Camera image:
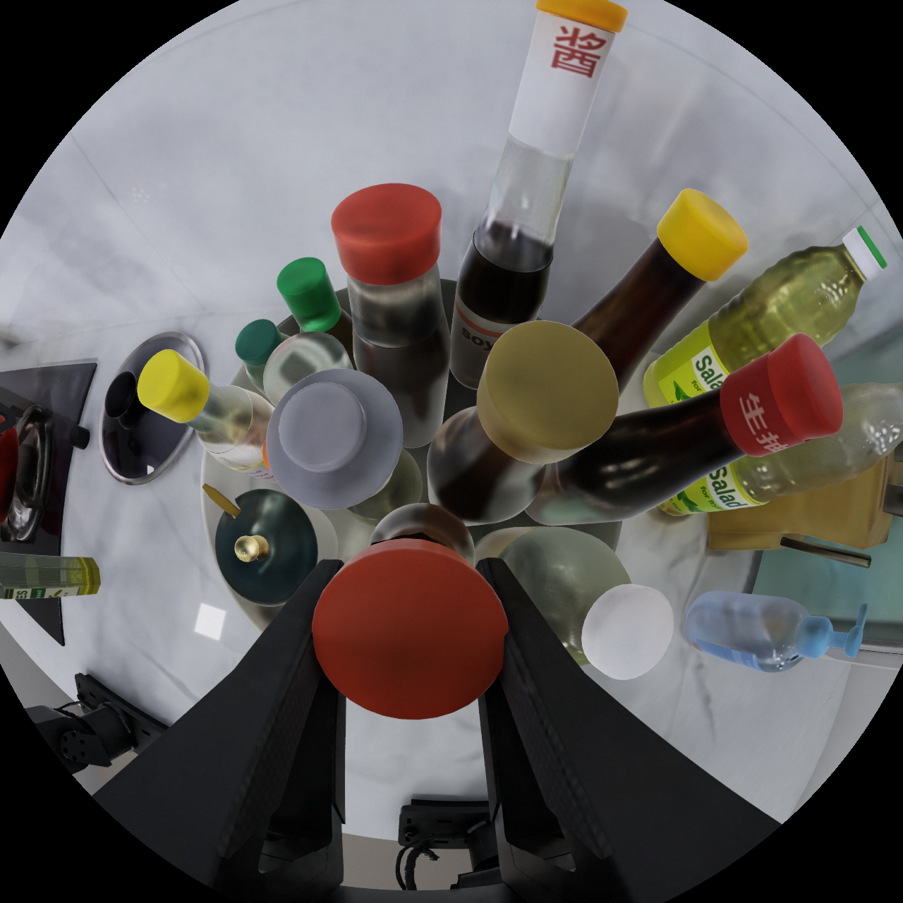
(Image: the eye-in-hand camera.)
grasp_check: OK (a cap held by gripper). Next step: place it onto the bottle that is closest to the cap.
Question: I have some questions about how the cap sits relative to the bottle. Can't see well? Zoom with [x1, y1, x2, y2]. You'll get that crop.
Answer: [230, 410, 530, 710]
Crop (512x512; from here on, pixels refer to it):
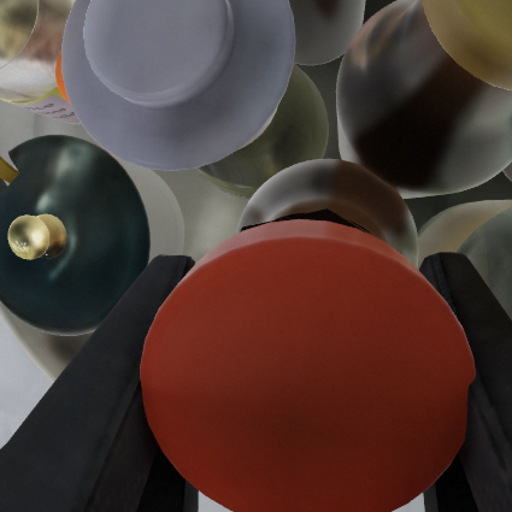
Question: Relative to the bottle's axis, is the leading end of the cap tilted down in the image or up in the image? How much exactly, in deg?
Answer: up, 7 deg
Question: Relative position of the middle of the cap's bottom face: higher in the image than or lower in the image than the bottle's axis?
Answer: lower
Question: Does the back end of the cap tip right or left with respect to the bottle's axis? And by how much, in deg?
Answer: right, 4 deg
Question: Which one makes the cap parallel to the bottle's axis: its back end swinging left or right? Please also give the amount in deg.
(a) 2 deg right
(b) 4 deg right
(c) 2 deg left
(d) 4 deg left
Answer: d
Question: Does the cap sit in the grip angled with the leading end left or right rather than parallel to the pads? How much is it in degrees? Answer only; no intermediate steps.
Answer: left, 1 deg
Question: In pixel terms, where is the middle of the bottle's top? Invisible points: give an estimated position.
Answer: (309, 319)
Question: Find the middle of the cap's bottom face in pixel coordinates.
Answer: (308, 350)
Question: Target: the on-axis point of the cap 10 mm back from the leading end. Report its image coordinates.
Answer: (309, 387)
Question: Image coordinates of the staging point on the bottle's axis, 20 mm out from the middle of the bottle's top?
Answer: (296, 366)
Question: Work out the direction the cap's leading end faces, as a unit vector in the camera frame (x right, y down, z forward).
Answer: [-0.13, 0.11, 0.99]
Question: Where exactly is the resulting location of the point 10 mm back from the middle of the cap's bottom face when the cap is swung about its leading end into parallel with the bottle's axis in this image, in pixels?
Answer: (302, 375)
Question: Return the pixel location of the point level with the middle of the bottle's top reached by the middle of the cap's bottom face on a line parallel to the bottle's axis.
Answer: (309, 346)
